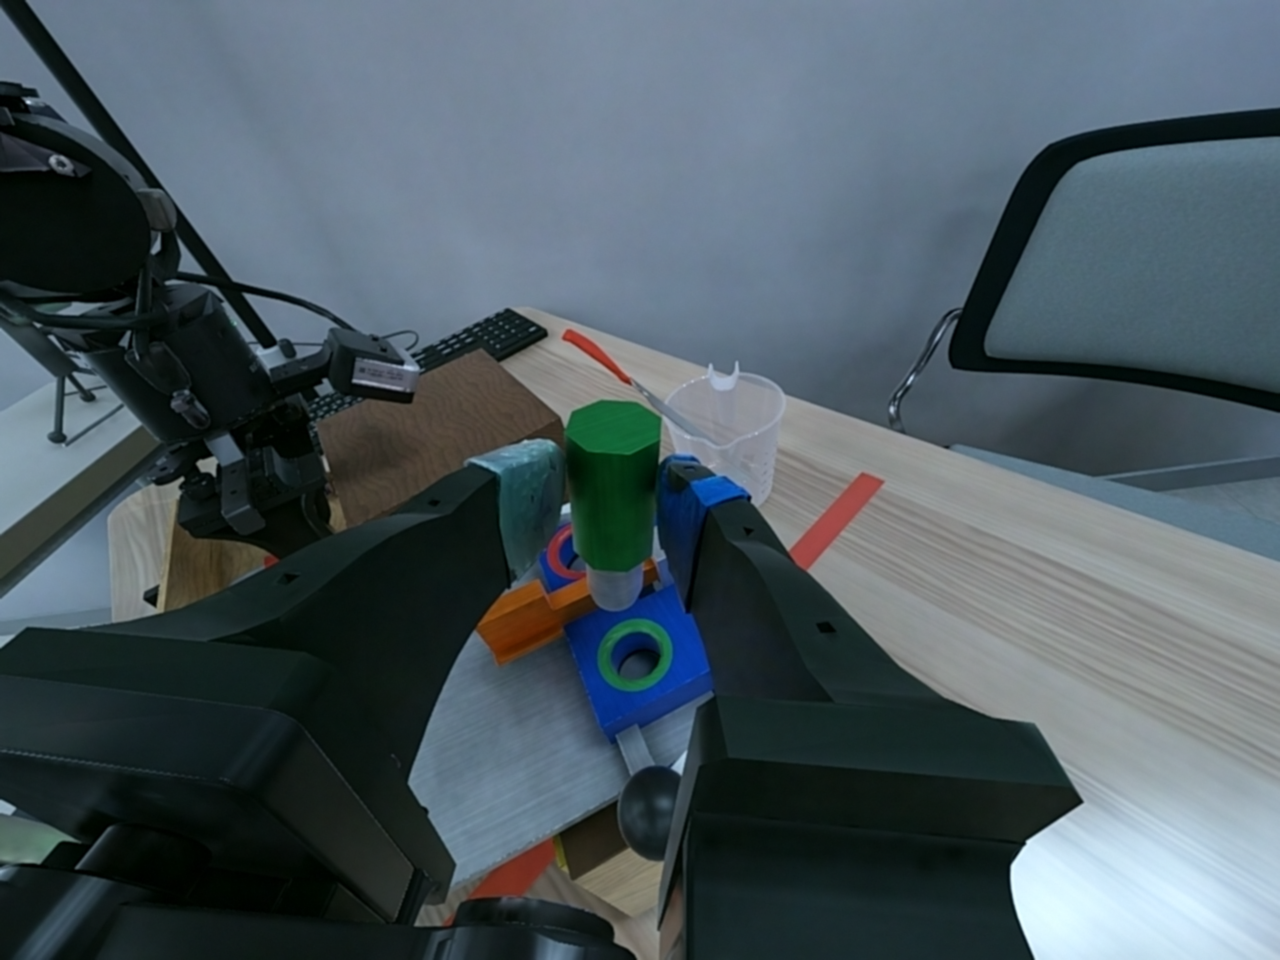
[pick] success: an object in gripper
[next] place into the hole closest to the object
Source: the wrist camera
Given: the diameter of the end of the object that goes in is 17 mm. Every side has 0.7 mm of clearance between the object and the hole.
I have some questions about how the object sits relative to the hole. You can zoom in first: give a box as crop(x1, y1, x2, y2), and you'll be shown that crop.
crop(510, 430, 810, 730)
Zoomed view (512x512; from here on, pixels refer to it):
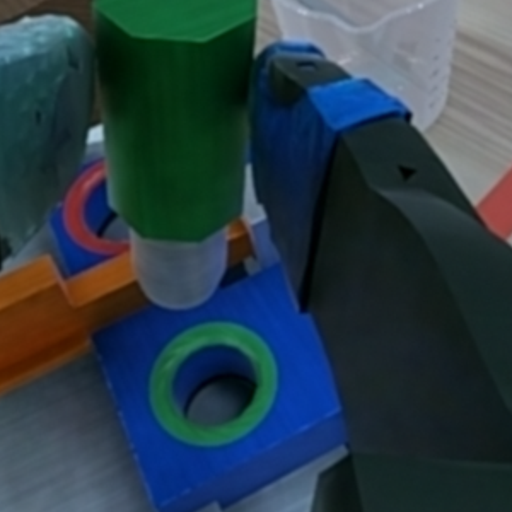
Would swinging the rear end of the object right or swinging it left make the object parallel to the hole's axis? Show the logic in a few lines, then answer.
Lower end at (179, 277)
50 mm back along its center line: (178, 67)
If it were straight, that would be at (108, 83)
The difference has a component of 71.6 px right
At about 6.87 px/mm, that's 71.6 / 6.87 = 10.4 mm
Its rear end leans asin(10.4 / 50) = 12° that way, so its lower end points left
Answer: Left
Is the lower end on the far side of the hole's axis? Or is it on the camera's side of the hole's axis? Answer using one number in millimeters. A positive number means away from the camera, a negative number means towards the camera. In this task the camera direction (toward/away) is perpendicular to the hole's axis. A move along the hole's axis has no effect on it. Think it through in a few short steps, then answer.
Lower end at (179, 277), hole at (212, 380)
Gap along the axis ≈ 32.2 mm
Pushed straight in, it lands at (210, 362)
Its miss has a component of 17.4 px away from the camera
Scale that way ≈ 4.34 px/mm
Offset = 17.4 / 4.34 = 4.0 mm
Answer: 4.0
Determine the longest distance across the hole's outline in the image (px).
96 px
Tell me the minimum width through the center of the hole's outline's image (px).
86 px
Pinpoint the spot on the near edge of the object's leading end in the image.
(191, 310)
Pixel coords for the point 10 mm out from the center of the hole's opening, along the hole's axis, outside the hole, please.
(203, 356)
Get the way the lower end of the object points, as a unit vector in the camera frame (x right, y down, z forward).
[-0.03, 0.77, 0.64]
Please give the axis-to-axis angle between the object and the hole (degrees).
12°
